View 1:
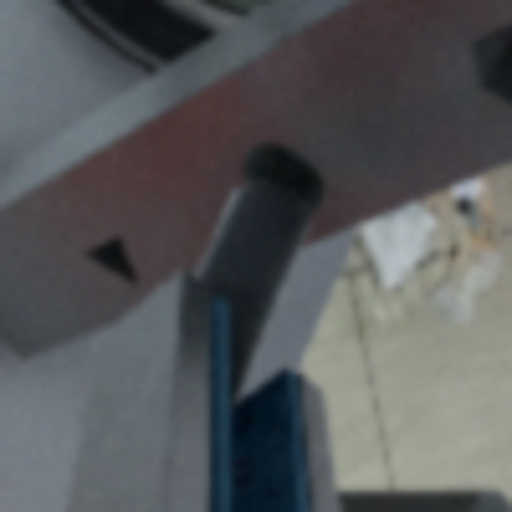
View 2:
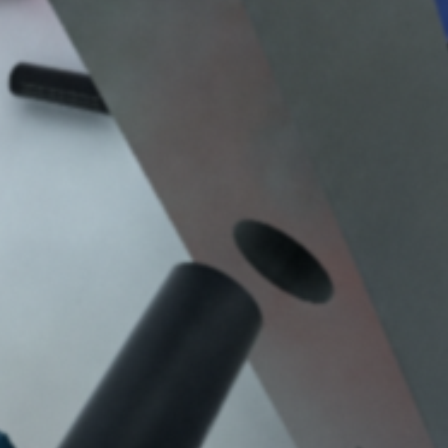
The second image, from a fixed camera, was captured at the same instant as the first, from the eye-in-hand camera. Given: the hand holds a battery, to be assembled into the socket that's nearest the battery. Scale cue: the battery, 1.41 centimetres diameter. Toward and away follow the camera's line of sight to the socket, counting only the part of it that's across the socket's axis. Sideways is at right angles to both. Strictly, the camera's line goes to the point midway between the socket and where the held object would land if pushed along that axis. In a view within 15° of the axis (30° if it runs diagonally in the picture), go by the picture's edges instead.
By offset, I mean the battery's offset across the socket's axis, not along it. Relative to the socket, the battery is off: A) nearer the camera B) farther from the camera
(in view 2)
A

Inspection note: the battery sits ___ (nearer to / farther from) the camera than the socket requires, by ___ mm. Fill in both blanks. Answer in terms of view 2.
Nearer to, 4 mm

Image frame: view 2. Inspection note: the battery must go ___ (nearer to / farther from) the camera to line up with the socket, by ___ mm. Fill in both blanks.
Farther from, 4 mm

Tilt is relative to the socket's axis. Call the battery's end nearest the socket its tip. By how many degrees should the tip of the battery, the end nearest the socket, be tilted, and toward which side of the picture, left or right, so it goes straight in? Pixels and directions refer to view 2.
5.4° to the right

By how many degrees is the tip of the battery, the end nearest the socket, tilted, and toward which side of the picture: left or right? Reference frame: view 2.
5.4° to the left

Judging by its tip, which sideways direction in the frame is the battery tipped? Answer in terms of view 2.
Left

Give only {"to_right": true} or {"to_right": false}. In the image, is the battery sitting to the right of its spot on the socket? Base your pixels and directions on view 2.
{"to_right": false}

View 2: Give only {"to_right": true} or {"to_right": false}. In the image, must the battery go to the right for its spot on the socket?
{"to_right": true}

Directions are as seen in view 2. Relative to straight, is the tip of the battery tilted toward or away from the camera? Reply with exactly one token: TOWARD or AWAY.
AWAY
